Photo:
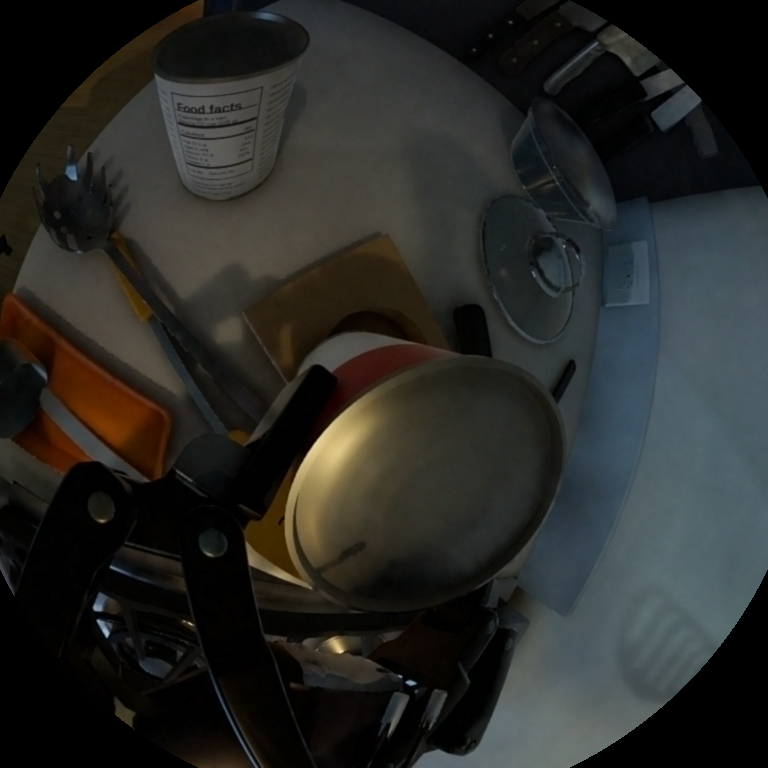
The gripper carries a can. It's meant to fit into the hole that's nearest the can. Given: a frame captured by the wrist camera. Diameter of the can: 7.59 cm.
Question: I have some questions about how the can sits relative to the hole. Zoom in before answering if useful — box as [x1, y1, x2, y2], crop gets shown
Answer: [180, 200, 640, 660]
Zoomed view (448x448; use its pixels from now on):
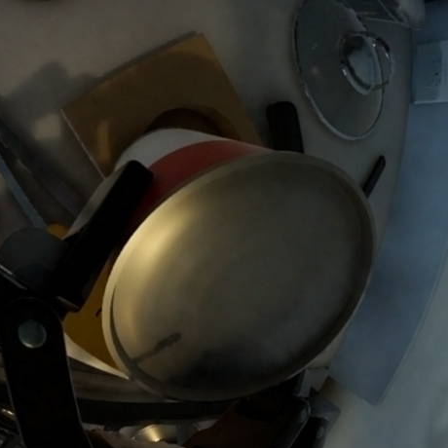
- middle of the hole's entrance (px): [194, 163]
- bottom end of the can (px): [174, 192]
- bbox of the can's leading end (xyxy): [109, 126, 234, 250]
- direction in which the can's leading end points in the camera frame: [-0.27, -0.22, 0.94]
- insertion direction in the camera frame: [-0.42, -0.08, 0.90]
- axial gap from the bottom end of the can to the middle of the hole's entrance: 11.6 mm
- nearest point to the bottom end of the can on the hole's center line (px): [202, 163]
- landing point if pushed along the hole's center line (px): [167, 189]

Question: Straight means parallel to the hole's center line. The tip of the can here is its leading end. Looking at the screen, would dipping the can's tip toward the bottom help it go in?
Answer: Yes

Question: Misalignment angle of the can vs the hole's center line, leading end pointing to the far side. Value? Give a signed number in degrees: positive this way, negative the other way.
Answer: 7

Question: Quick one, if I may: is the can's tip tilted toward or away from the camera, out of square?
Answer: Away

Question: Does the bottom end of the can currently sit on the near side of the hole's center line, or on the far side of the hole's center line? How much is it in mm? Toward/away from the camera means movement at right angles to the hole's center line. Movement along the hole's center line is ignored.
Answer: near side, 14.6 mm

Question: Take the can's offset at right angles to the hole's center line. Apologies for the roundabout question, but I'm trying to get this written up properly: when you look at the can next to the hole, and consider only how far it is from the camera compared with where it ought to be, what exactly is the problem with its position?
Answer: It's too close to the camera
